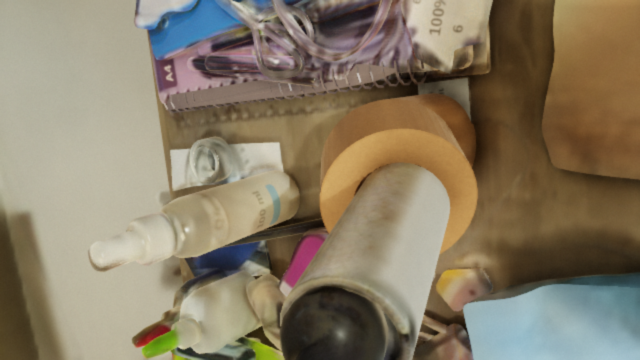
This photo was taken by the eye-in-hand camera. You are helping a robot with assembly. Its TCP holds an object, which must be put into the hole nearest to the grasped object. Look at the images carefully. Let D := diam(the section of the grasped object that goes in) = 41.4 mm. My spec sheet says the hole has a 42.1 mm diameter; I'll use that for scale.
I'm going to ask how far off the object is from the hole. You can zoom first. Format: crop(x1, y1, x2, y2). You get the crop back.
crop(280, 50, 590, 360)
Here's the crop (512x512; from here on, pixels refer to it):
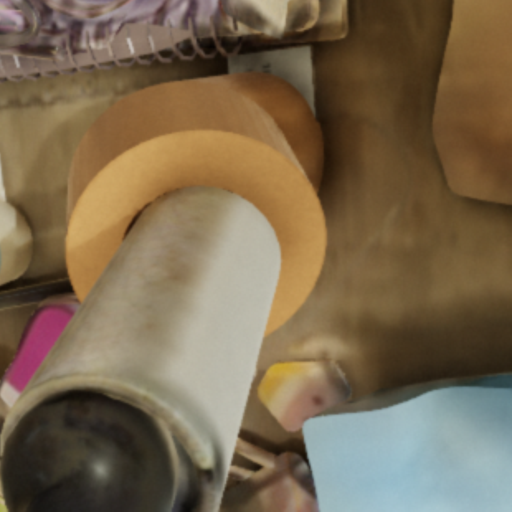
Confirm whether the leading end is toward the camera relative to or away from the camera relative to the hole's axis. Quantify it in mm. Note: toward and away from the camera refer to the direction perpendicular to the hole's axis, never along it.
3.2 mm toward
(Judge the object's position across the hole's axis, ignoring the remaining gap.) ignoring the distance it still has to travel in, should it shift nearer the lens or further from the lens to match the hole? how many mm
further from the lens, 3.2 mm
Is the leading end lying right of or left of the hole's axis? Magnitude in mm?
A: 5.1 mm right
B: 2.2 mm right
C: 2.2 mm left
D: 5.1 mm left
B
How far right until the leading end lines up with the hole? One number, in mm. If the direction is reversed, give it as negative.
-2.2
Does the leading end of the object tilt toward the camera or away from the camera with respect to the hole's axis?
away
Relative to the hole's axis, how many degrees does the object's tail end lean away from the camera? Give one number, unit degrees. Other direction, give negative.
-9
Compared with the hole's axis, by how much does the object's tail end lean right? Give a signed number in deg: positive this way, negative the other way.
-15
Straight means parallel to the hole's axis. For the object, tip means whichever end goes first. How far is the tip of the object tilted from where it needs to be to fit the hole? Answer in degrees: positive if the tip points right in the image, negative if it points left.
+15°
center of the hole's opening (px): (195, 252)
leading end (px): (204, 254)
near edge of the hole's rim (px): (179, 187)
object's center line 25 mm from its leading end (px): (187, 295)
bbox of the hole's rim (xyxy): [121, 185, 269, 314]
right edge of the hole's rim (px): (269, 235)
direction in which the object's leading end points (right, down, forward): [0.30, -0.36, 0.88]
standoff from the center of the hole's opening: 7.9 mm
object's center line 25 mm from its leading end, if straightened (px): (216, 304)
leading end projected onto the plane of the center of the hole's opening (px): (200, 241)
